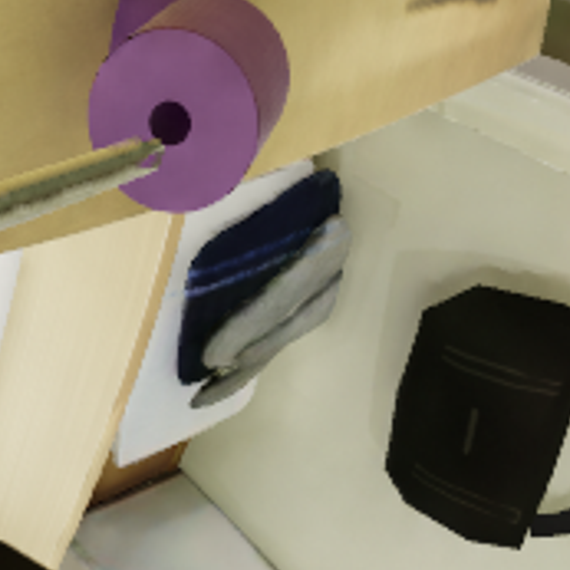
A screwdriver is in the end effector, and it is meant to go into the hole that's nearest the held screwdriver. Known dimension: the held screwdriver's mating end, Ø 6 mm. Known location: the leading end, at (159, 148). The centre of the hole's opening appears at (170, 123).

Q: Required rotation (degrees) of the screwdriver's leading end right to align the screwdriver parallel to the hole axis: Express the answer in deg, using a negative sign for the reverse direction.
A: -13

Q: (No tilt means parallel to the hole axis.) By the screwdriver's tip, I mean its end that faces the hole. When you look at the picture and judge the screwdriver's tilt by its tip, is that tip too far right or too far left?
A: The tip is too far right.

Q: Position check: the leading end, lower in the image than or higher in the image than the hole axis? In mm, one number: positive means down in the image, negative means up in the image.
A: -4.0

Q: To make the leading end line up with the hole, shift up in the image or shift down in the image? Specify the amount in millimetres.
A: 4.0 mm down

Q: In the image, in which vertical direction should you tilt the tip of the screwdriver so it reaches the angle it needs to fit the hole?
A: Up
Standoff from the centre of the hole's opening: 19.5 mm
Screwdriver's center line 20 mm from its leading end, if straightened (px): (114, 196)
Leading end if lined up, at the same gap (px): (133, 162)
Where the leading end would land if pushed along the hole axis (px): (193, 109)
